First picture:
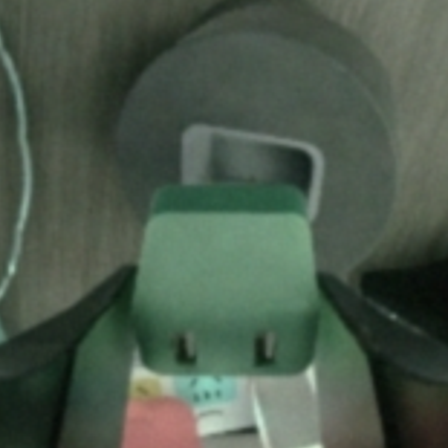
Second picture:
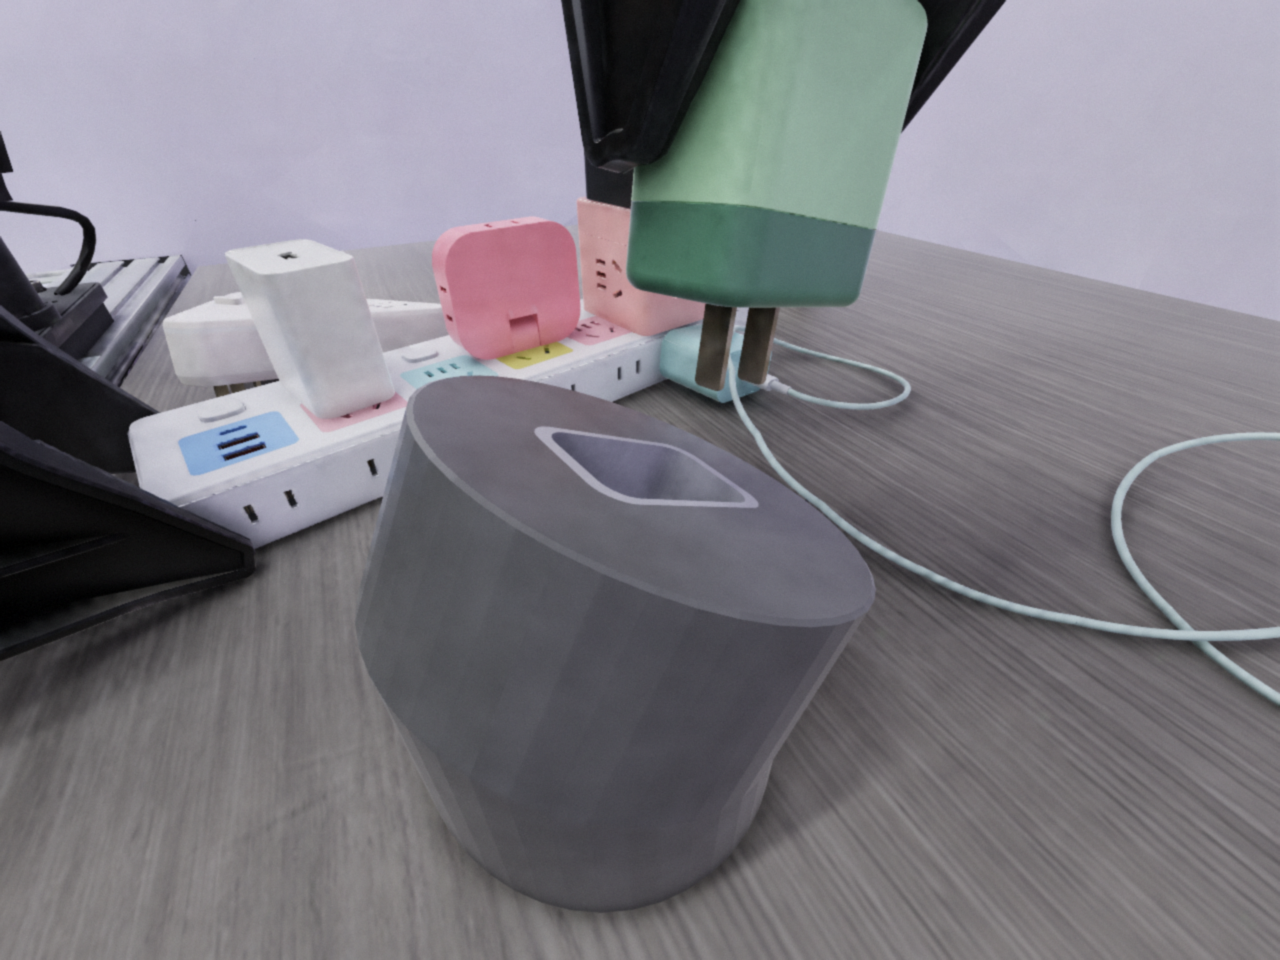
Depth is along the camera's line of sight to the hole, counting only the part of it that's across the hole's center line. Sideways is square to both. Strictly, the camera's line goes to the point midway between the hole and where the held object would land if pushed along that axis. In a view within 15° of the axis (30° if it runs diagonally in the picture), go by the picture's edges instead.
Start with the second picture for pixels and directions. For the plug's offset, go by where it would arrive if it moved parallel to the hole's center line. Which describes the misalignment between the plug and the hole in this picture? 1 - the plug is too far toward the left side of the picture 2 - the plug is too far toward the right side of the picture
2
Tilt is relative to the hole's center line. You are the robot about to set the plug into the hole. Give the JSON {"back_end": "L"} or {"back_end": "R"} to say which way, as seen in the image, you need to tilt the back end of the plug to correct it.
{"back_end": "R"}
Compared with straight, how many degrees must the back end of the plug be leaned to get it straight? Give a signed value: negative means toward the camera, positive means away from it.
+7°
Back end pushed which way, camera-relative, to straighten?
Away from the camera.
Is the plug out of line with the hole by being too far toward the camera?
Yes
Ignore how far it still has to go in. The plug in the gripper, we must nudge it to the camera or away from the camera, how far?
Away from the camera, 6 mm.
